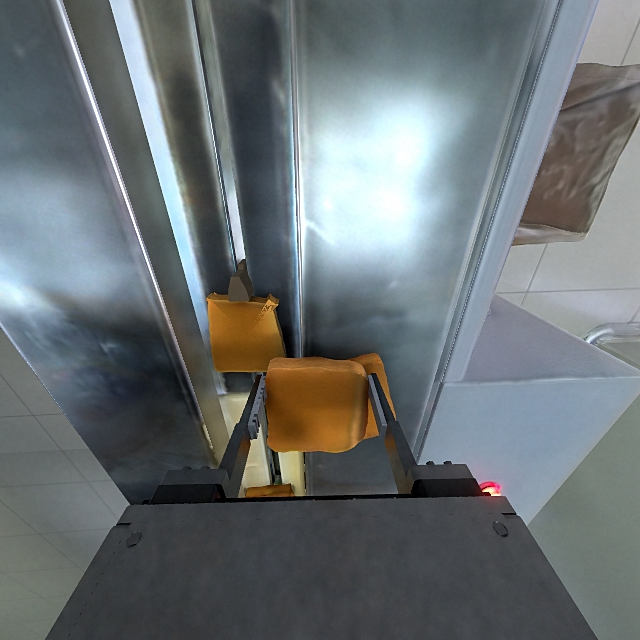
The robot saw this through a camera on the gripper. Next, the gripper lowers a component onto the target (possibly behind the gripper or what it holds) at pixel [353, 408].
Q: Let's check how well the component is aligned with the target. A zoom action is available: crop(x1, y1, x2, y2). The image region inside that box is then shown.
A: crop(170, 230, 520, 580)
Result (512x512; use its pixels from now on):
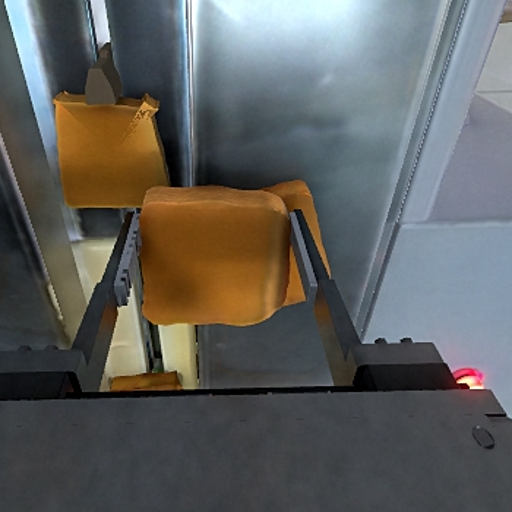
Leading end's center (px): (215, 251)
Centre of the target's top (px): (268, 261)
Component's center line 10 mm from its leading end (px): (215, 266)
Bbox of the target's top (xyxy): [188, 188, 334, 319]
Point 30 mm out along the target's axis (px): (278, 307)
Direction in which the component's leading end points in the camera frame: [-0.02, -0.48, 0.88]
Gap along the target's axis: 0.50 cm
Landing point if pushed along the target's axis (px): (214, 245)
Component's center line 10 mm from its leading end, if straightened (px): (216, 266)
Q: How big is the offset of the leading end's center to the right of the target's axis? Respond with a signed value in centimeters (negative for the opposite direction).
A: -2.92
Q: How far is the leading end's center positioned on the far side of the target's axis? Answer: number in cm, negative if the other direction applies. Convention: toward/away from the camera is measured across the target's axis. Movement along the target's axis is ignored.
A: -1.94
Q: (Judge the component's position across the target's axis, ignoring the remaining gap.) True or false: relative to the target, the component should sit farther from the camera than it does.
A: True
